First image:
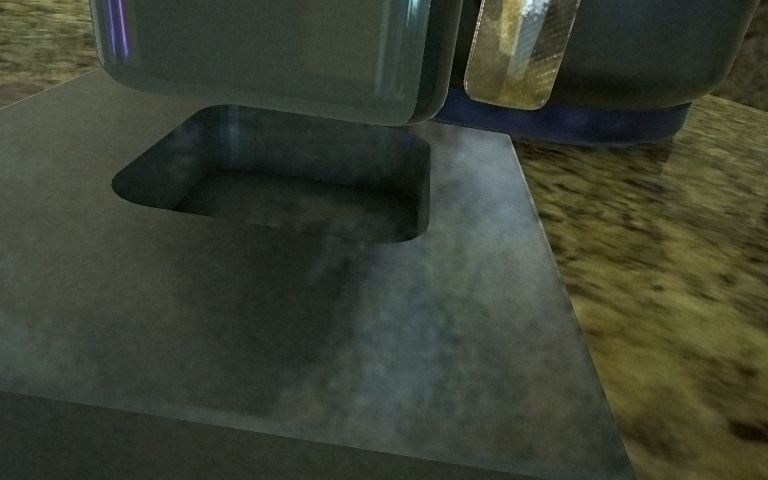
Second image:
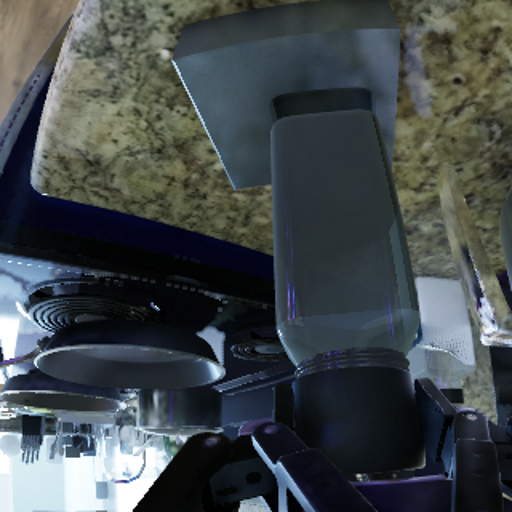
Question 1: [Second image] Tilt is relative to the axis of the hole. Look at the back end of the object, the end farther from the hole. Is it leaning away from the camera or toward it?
Toward it
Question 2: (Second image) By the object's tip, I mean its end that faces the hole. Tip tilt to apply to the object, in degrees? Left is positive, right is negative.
-1.8°
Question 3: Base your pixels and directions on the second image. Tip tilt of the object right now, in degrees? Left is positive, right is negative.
+1.8°
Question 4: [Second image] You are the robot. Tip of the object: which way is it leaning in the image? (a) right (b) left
b
